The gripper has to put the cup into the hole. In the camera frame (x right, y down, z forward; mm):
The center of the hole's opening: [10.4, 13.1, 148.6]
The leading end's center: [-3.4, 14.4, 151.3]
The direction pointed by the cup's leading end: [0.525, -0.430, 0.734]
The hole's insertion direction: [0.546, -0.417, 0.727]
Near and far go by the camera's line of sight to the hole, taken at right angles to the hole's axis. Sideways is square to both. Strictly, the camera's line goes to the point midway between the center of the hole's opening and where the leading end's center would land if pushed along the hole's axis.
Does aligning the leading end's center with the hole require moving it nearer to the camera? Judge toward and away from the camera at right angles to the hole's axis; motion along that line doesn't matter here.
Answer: yes
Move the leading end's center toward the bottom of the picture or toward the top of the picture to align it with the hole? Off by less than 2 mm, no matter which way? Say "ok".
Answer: down
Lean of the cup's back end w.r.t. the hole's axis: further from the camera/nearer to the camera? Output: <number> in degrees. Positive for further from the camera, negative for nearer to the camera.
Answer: -1
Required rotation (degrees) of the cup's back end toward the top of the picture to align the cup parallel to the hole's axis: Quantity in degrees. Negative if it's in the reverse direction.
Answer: 1
